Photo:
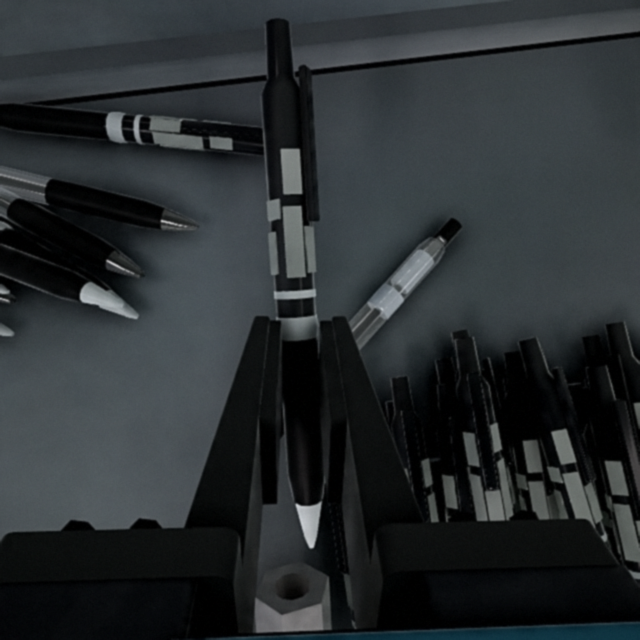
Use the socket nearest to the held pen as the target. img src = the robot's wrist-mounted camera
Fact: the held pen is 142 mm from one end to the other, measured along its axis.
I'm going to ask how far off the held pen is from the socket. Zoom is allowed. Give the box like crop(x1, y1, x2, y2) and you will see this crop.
crop(160, 350, 450, 640)
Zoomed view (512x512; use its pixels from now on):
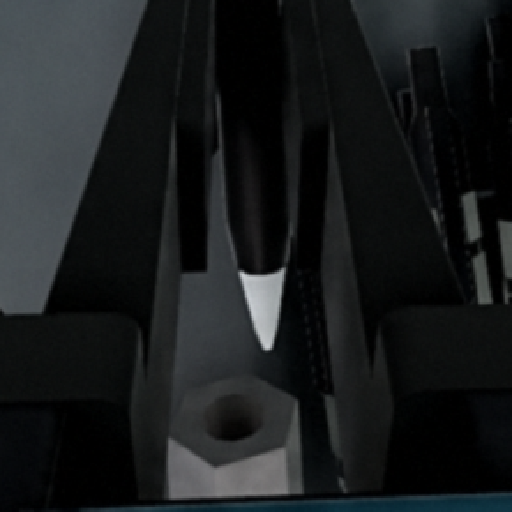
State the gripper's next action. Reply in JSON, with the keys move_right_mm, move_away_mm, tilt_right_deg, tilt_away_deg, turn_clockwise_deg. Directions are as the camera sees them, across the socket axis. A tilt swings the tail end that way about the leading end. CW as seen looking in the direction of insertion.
{"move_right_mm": -6.4, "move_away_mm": 7.2, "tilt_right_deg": 1, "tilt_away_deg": 0, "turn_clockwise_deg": 0}
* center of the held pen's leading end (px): (267, 347)
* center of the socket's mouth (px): (233, 416)
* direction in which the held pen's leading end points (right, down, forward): [0.06, 0.99, 0.12]
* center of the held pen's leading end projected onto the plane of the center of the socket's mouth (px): (272, 443)
